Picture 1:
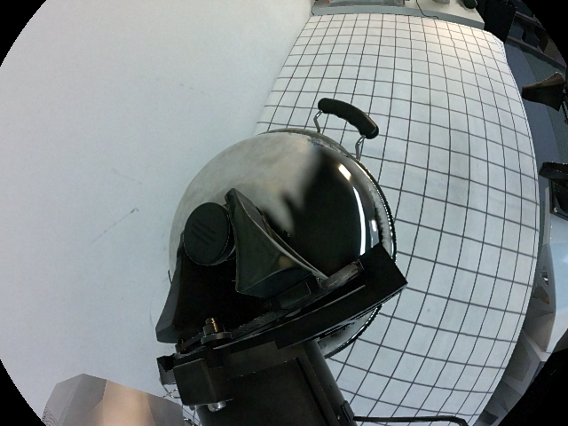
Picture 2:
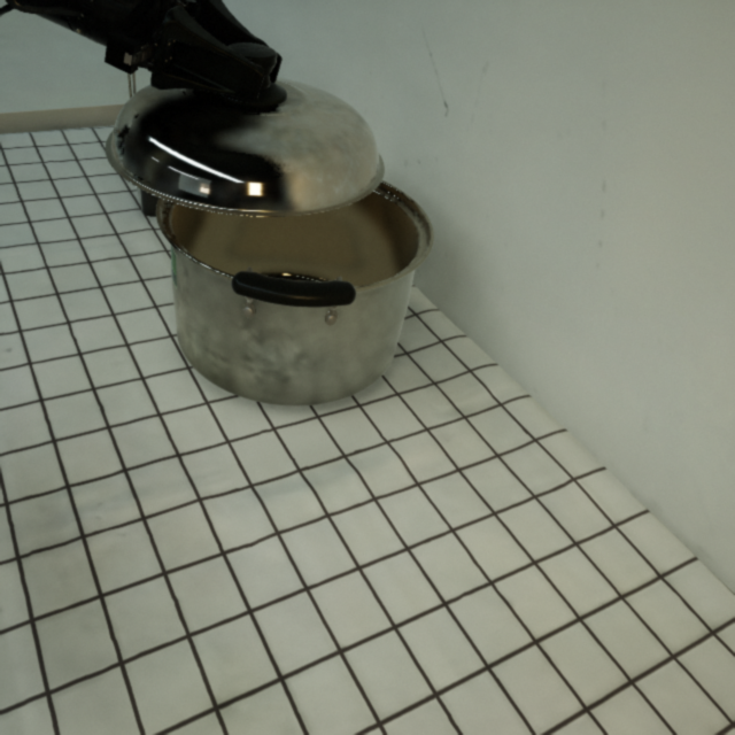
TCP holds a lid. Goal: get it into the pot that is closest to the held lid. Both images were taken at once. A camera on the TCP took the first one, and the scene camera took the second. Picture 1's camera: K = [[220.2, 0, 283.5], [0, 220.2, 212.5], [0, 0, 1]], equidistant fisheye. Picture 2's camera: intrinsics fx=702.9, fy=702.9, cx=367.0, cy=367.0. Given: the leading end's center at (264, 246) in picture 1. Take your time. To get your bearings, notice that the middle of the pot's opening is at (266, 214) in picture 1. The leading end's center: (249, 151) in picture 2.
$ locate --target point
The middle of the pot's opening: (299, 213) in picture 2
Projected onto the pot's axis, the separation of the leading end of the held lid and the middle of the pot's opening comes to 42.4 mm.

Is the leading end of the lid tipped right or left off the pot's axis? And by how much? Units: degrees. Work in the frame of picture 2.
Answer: 0°
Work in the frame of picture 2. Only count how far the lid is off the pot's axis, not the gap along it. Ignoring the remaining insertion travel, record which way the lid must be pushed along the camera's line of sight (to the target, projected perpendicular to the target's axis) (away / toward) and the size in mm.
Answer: Toward, 15.1 mm
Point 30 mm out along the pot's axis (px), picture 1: (253, 207)
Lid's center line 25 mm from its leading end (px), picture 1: (249, 242)
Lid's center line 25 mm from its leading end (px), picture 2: (250, 120)
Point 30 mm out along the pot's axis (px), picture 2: (302, 180)
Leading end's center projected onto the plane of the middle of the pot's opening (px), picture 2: (248, 200)
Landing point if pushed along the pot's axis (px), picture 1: (282, 250)
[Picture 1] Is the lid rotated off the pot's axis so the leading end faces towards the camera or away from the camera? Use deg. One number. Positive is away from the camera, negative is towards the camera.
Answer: 0
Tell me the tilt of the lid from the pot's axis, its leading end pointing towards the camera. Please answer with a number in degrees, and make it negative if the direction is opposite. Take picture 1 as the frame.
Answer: 0
